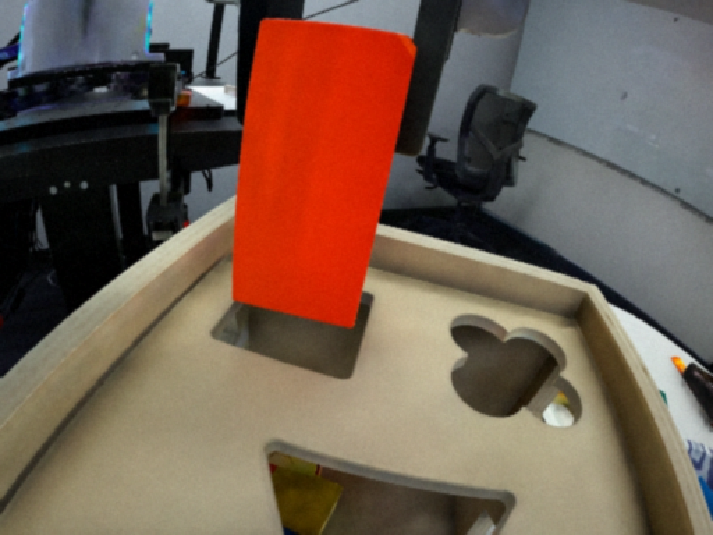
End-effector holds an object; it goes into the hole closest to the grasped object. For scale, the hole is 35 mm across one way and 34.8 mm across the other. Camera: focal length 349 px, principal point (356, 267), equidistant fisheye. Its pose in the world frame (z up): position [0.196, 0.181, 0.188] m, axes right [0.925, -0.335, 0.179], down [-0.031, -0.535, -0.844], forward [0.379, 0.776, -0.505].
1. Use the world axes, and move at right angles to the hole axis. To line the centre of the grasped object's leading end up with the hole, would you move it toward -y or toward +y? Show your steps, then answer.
Move to the right ≈ -0.4 mm, along [0.96, -0.28, 0.00]
Move away from the viewer ≈ -3.3 mm, along [0.28, 0.96, 0.00]
y: -0.4 × -0.28 + -3.3 × 0.96 = -3.1 mm
=> -y
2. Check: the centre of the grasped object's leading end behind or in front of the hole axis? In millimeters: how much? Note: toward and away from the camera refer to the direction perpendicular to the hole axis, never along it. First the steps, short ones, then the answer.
Leading end at (304, 286), hole at (299, 313)
Gap along the axis ≈ 6.5 mm
Pushed straight in, it lands at (301, 306)
Its miss has a component of 7.8 px away from the viewer
Scale that way ≈ 2.37 px/mm
Offset = 7.8 / 2.37 = 3.3 mm
=> Behind, 3.3 mm
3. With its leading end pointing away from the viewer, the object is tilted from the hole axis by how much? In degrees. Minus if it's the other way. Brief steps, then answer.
If it were straight, the object would be seen about 55° from end-on
It's seen about 60° from end-on
Its back end leans 60 - 55 = 5° away from the viewer, so its leading end points toward the viewer
=> -5
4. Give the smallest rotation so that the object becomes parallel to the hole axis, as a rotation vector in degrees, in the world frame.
[4, -2, 0]
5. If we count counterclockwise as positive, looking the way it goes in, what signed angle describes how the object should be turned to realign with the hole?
-5°
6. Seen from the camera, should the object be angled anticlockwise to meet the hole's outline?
No
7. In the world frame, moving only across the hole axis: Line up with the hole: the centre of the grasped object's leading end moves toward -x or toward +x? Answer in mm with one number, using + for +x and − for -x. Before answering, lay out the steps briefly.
Move to the right ≈ -0.4 mm, along [0.96, -0.28, 0.00]
Move away from the viewer ≈ -3.3 mm, along [0.28, 0.96, 0.00]
x: -0.4 × 0.96 + -3.3 × 0.28 = -1.3 mm
=> -1.3
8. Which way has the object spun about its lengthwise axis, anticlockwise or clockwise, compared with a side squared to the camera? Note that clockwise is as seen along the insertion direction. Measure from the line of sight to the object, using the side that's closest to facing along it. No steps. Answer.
Clockwise
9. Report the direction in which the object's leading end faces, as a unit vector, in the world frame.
[-0.04, -0.08, -1.00]
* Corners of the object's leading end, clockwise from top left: (269, 253), (363, 273), (353, 330), (230, 302)
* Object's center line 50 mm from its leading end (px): (336, 82)
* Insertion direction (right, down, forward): [-0.18, 0.84, 0.51]
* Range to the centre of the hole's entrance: 9.1 cm
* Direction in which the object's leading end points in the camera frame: [-0.18, 0.88, 0.43]
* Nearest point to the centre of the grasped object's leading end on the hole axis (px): (301, 293)
